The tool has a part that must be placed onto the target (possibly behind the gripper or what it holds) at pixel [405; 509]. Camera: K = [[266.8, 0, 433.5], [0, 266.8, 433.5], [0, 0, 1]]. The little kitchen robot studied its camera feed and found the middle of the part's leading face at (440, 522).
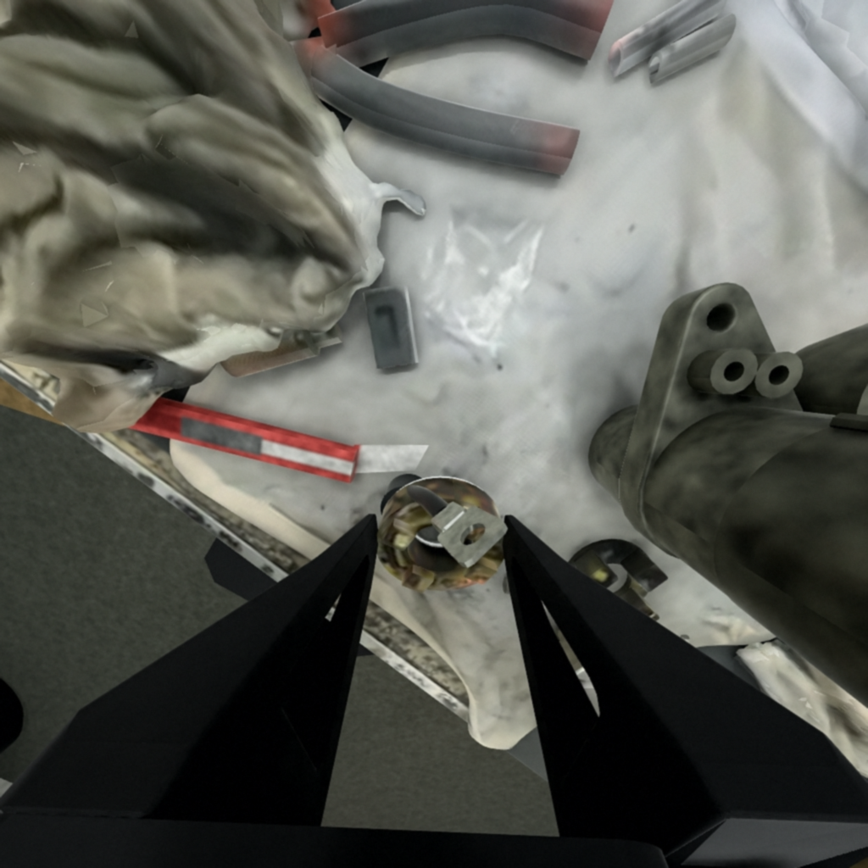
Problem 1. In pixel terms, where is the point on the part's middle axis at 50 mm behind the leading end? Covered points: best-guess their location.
(441, 649)
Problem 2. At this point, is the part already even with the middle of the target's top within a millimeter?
No
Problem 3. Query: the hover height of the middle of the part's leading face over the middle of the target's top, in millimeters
15 mm
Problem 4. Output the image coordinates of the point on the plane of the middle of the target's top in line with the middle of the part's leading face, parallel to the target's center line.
(440, 505)
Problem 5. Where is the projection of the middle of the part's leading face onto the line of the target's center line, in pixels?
(401, 526)
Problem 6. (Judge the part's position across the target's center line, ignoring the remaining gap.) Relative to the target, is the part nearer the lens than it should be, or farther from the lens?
Nearer
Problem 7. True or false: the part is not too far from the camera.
True
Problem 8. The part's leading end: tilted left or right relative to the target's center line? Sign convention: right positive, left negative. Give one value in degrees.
-2
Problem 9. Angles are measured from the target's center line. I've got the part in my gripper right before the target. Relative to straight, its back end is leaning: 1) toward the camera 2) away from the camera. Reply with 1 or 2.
2
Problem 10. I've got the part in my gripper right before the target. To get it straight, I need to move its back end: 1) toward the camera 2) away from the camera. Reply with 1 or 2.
1
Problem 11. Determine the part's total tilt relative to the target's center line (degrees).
13°
